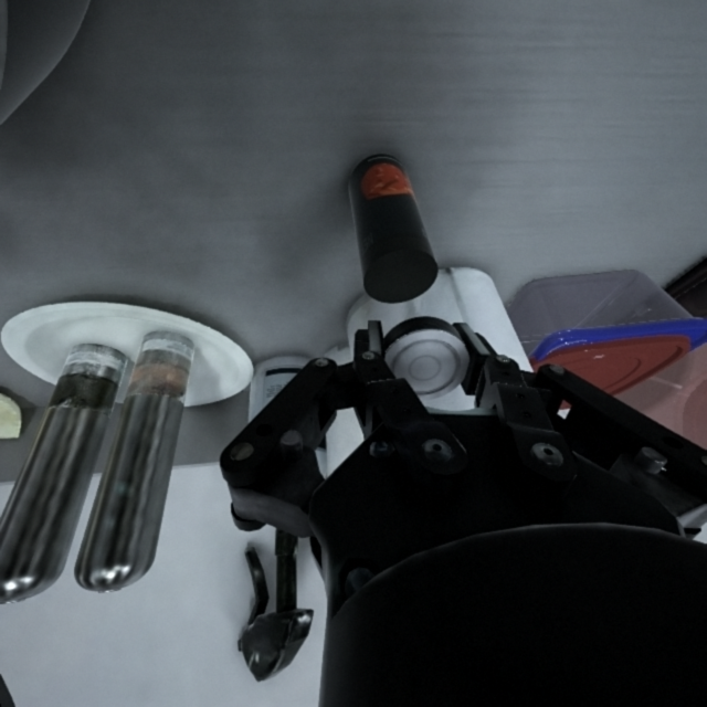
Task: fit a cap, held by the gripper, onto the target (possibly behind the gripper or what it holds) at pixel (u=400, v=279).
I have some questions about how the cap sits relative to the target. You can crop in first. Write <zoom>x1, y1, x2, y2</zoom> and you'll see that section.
<zoom>270, 180, 510, 420</zoom>
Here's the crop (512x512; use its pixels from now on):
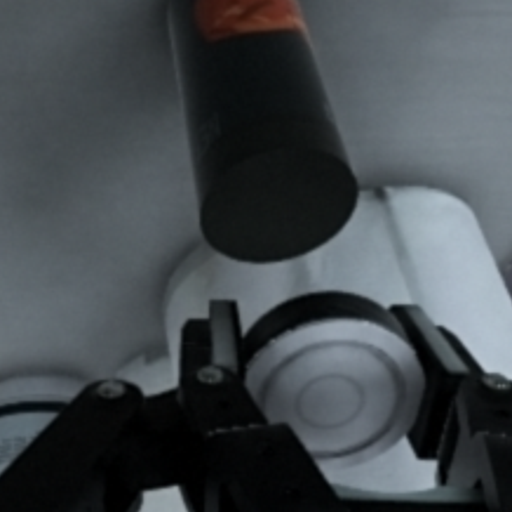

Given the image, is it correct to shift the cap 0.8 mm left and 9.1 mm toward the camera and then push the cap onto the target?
No. Swing the cap's back end 26° away from the camera, pivoting on its leading end. Then make that move, and push it straight on.

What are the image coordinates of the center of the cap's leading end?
[320, 368]

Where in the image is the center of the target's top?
[278, 211]

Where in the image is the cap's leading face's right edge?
[408, 346]

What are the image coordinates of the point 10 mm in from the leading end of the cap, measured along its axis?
[327, 394]

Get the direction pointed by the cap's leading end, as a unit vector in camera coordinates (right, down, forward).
[0.01, -0.57, 0.82]

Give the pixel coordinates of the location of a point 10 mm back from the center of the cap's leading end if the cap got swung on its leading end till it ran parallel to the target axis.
[329, 407]

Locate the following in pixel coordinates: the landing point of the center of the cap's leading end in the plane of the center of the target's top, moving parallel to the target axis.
[287, 233]
